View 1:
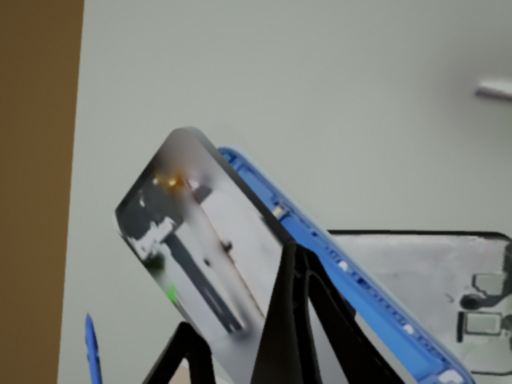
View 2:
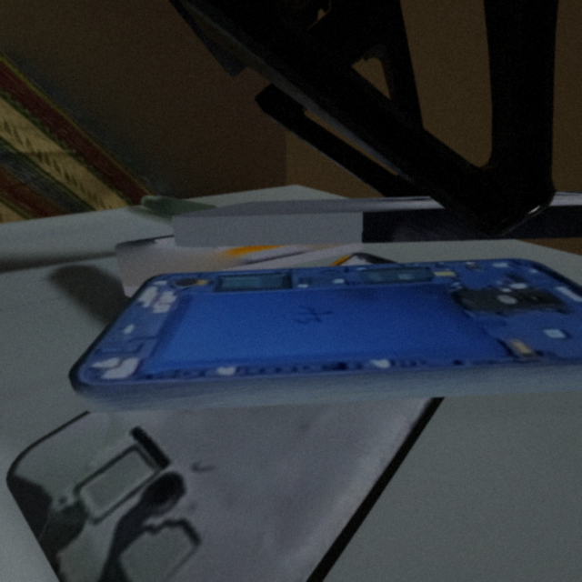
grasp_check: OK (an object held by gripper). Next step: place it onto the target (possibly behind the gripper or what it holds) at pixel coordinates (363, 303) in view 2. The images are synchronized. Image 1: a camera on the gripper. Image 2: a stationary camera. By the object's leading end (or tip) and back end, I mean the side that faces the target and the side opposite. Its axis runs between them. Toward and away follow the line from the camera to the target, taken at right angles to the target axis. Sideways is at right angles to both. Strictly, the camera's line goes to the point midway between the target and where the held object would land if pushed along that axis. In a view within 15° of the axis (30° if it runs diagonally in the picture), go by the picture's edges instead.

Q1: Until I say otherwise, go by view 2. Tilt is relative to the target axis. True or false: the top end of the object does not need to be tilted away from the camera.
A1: True
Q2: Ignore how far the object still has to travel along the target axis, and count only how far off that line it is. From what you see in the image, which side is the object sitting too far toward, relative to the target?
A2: The right
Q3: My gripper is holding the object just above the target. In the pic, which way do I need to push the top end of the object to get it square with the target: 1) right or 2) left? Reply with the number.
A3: 1
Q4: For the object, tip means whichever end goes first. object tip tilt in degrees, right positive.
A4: 4
